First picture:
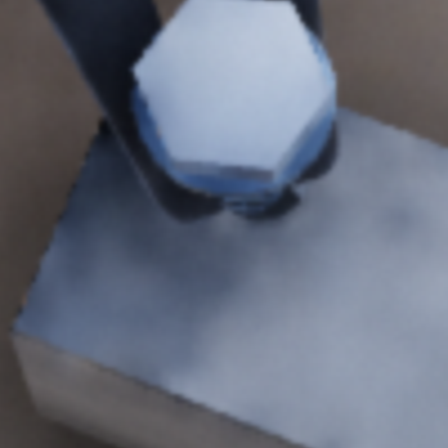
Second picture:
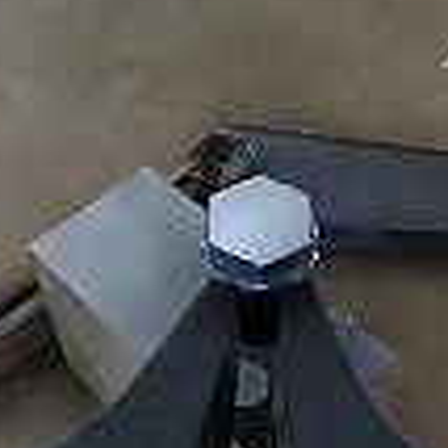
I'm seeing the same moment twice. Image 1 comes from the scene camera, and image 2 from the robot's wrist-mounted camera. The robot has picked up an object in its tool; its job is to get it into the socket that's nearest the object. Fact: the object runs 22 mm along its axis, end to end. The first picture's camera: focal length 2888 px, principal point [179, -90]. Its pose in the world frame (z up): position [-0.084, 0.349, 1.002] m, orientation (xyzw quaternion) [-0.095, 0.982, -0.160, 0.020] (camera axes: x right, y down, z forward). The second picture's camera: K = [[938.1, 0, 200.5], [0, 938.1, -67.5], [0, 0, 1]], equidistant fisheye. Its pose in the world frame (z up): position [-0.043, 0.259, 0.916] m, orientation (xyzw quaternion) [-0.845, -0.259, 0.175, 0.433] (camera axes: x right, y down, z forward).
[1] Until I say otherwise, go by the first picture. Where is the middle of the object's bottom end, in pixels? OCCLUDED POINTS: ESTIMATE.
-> [244, 170]
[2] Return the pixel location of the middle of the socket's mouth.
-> [259, 172]
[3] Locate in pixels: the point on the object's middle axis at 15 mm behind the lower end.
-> [236, 109]
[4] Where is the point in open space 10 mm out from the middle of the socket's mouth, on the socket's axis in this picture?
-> [262, 137]
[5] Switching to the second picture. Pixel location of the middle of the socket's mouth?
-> [243, 383]
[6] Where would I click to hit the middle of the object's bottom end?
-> [257, 326]
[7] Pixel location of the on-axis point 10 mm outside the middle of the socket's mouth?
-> [239, 344]
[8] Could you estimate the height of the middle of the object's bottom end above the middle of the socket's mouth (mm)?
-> 11.1
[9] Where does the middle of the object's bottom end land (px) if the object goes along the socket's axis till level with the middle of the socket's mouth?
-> [259, 371]
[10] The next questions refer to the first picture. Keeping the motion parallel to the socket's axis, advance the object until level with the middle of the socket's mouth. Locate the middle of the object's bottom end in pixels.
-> [242, 208]
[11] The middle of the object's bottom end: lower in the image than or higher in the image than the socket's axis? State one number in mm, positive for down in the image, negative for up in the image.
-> +2.5
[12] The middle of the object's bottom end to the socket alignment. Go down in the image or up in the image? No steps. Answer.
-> Up
